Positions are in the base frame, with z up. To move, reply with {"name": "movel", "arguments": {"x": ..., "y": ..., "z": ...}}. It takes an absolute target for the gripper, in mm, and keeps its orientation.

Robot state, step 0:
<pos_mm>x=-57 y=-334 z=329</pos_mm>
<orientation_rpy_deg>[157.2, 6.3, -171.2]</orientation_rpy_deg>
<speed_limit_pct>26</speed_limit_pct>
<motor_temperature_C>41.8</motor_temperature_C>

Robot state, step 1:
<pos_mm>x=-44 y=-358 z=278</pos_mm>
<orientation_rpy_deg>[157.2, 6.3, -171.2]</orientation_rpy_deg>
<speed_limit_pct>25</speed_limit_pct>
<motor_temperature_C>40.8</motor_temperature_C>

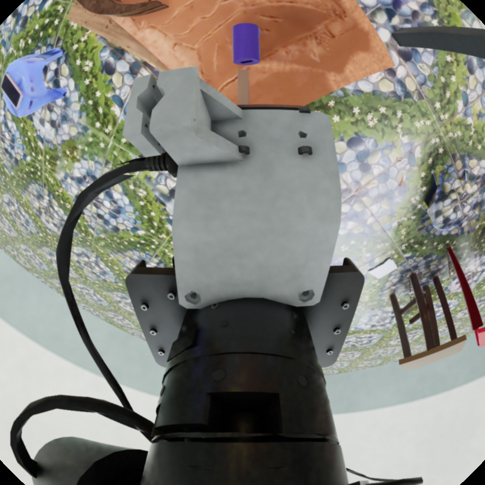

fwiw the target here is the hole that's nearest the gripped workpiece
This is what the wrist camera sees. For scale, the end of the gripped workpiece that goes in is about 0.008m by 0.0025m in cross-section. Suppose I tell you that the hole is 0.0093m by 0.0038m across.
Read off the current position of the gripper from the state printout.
x=-44 y=-358 z=278

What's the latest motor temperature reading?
40.8 C

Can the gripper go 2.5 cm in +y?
{"name": "movel", "arguments": {"x": -44, "y": -333, "z": 278}}

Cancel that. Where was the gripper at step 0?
x=-57 y=-334 z=329
